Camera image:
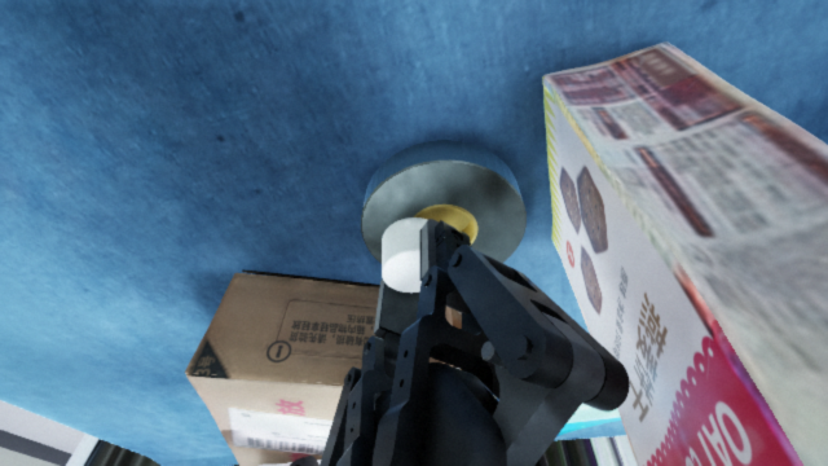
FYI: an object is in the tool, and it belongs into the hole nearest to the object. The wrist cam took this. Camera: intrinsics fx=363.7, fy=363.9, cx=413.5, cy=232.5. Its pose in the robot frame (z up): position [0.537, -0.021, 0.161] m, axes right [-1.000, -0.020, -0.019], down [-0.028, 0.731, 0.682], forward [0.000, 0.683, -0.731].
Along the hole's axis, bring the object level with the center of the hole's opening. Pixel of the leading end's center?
(411, 232)
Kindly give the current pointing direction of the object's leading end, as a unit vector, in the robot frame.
[0.13, -0.04, -0.99]
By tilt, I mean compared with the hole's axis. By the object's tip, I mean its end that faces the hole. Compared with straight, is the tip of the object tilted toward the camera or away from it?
The tip is tilted 3° toward the camera.
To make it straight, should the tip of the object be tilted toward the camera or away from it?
The tip should be tilted 3° away from the camera.
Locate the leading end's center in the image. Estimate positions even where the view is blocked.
(411, 238)
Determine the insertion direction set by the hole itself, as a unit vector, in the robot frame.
[0.00, 0.00, -1.00]
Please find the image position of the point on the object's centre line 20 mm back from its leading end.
(415, 267)
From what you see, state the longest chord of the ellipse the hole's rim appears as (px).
64 px
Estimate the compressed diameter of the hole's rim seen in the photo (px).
47 px
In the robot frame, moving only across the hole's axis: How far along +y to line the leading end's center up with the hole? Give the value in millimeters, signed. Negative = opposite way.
-1.1
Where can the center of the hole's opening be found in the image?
(442, 231)
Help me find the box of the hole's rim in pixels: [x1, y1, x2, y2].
[410, 206, 475, 253]
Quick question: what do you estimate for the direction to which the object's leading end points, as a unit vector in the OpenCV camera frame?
[-0.11, -0.71, 0.69]
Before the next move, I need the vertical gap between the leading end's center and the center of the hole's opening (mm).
4.6 mm
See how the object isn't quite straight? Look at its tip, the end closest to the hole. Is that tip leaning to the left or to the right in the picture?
Left
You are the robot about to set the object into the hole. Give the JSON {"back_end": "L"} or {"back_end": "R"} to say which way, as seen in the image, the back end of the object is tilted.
{"back_end": "R"}
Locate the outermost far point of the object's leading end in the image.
(412, 257)
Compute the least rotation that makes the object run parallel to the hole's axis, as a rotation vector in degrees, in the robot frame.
[3, 7, 0]
